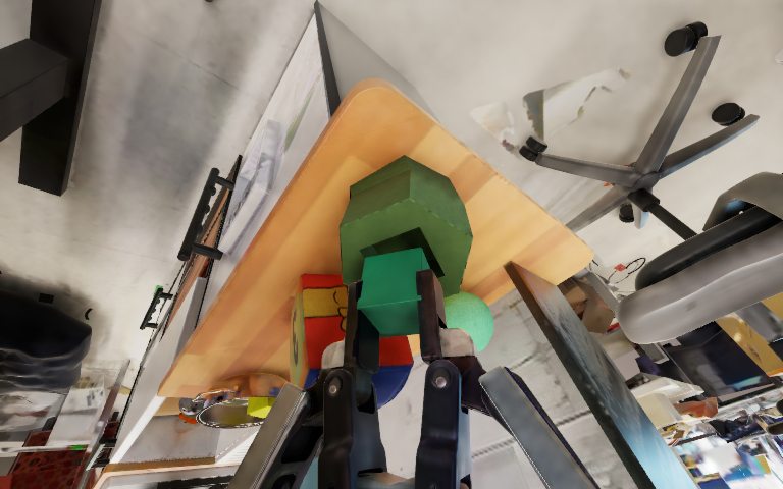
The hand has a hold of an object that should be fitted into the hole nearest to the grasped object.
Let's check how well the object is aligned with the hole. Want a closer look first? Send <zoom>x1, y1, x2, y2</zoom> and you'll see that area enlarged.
<zoom>310, 170, 450, 310</zoom>
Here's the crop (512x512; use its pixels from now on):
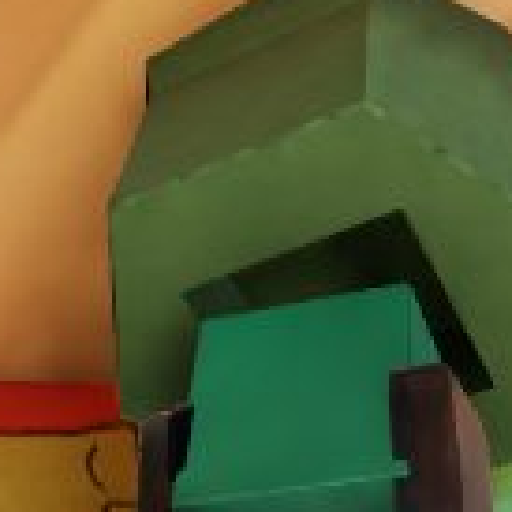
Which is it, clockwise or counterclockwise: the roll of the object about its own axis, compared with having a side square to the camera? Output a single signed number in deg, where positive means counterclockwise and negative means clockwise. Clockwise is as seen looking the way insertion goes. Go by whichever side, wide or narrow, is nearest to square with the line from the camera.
20
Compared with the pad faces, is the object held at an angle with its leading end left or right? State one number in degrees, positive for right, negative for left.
1
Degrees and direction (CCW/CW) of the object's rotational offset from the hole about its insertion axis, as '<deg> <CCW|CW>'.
8 CW
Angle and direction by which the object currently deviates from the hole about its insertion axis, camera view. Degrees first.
8° clockwise
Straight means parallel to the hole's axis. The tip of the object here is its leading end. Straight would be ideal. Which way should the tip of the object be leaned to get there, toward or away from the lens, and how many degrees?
Away from the lens, 11°
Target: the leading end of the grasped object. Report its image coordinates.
x=336, y=366
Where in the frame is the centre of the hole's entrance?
x=340, y=340
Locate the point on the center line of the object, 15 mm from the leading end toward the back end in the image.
x=331, y=456
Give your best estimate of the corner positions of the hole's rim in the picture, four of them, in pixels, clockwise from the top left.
x=179, y=292, x=402, y=207, x=496, y=387, x=289, y=452
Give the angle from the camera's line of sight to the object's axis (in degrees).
52
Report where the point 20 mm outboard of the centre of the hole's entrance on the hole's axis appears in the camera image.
x=335, y=437
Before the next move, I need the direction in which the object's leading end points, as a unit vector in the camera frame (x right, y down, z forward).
[0.07, -0.73, 0.68]
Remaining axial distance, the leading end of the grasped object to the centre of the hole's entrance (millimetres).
6 mm
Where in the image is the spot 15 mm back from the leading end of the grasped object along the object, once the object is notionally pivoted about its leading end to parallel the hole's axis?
x=331, y=441
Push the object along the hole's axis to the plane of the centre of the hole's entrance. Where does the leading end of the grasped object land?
x=338, y=337
